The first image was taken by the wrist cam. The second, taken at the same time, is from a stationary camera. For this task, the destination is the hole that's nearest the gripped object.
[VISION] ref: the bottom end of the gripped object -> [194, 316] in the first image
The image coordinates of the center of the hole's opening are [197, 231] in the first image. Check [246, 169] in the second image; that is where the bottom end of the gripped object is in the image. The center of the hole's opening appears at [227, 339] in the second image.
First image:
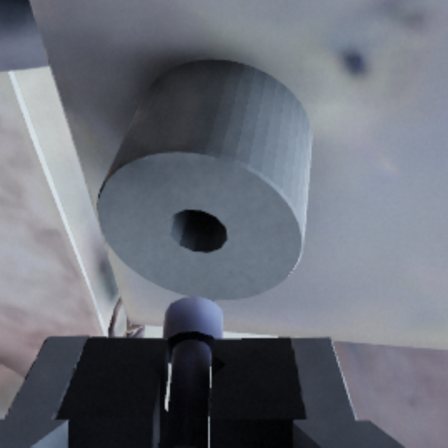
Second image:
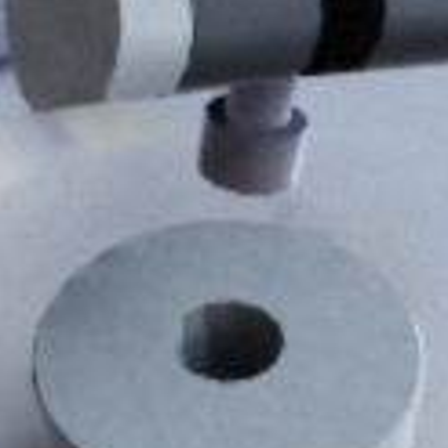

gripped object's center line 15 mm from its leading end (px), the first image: [186, 439]
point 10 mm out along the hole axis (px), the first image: [182, 287]
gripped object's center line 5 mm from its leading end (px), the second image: [257, 113]
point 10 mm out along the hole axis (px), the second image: [228, 250]
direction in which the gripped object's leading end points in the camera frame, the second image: [-0.24, 0.78, 0.57]
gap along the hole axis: 15.4 mm
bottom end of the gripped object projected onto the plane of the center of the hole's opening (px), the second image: [242, 311]
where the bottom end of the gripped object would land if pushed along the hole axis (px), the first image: [215, 224]
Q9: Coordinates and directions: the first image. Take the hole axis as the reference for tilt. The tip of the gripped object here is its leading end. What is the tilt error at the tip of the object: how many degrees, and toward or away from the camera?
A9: 3° away from the camera
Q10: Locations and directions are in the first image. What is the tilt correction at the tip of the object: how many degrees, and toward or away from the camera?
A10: 3° toward the camera
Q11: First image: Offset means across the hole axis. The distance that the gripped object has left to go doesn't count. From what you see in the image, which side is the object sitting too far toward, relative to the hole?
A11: The right
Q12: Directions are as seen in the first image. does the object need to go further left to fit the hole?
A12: yes
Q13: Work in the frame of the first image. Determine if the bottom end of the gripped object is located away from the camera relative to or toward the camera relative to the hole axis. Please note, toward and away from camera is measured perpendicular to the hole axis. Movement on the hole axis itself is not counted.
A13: toward
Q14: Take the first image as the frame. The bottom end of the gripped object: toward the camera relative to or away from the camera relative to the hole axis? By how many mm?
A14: toward, 2.8 mm
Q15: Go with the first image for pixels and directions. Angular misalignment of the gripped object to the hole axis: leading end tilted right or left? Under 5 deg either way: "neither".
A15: left
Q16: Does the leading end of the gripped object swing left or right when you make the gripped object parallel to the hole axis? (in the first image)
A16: right
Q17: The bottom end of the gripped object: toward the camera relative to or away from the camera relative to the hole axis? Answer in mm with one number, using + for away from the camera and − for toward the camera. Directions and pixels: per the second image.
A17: 3.5
